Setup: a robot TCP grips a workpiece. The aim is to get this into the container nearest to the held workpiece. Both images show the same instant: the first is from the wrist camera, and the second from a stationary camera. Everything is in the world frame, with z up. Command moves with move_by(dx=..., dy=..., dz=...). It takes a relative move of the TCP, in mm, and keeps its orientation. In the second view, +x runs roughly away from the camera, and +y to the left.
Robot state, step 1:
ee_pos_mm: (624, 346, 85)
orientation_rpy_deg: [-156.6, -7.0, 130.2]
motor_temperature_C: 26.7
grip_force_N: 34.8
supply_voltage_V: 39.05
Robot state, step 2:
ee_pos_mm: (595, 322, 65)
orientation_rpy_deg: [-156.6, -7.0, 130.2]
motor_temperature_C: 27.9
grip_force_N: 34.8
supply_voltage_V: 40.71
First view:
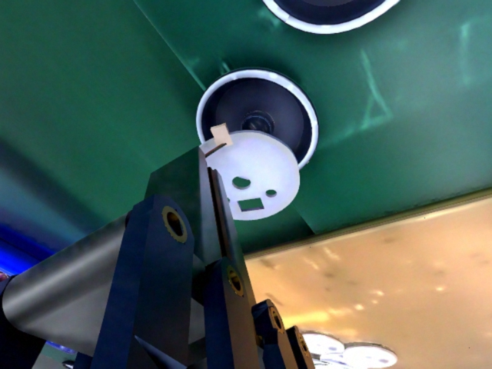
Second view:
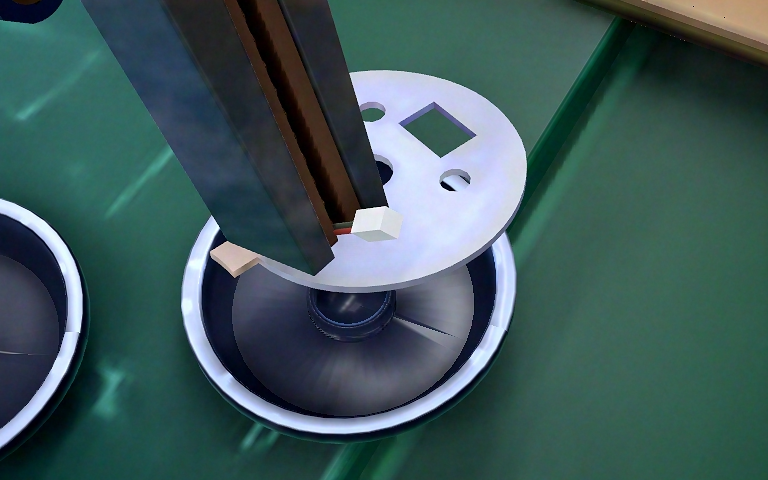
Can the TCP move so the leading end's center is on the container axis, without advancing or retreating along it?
move_by(dx=0, dy=6, dz=0)
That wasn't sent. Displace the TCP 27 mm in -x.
move_by(dx=-27, dy=0, dz=0)
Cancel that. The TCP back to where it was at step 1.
move_by(dx=29, dy=24, dz=20)
